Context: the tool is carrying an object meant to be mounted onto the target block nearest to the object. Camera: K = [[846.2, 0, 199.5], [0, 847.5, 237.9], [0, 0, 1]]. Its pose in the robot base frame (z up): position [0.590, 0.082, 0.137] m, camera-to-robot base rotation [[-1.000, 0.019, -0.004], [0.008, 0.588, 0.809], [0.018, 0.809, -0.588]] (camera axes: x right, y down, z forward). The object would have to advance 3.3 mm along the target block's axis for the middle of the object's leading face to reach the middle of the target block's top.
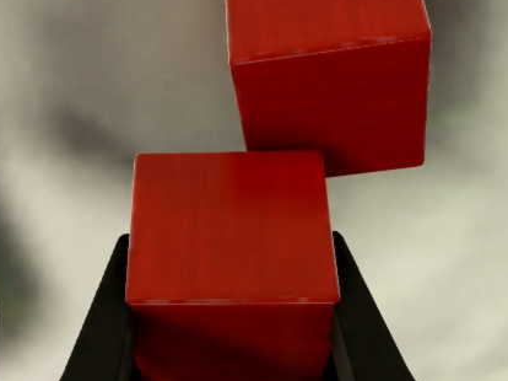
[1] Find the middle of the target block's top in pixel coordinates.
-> (334, 119)
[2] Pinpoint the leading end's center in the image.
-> (228, 209)
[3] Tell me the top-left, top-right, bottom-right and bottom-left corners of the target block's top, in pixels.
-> (227, 61), (434, 31), (426, 168), (252, 190)
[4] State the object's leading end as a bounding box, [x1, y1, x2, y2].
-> [134, 146, 322, 263]
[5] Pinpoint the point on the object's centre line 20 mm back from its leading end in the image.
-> (230, 300)
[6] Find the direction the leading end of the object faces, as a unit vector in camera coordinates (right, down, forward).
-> [0.00, -0.78, 0.63]
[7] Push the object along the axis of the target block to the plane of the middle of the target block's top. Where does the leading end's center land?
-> (227, 195)
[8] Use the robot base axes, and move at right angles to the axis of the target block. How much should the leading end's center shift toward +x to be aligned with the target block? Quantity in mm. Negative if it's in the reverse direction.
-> -17.4
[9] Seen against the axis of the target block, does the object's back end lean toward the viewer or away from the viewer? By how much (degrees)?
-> Toward, 3°
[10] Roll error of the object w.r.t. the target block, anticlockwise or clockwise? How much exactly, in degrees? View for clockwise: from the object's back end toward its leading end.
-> Clockwise, 9°
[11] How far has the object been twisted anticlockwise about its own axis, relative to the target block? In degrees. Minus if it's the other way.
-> -9
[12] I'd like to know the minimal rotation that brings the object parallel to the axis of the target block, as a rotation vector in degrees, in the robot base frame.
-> [-3, -1, 0]
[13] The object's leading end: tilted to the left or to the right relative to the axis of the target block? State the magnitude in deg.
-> Right, 1°
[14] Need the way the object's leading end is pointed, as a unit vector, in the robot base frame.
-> [-0.02, 0.05, -1.00]
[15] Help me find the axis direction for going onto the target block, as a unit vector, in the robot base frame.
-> [0.00, 0.00, -1.00]
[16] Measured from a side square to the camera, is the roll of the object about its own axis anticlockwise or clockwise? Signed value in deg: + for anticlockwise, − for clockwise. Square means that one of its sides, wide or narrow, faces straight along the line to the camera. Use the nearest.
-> -1
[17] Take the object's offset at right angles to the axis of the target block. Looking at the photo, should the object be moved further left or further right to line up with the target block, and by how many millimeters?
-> Further right, 19.8 mm
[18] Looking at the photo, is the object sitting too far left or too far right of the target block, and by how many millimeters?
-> Too far left, 19.8 mm
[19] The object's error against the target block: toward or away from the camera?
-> Away
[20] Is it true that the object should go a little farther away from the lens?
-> No
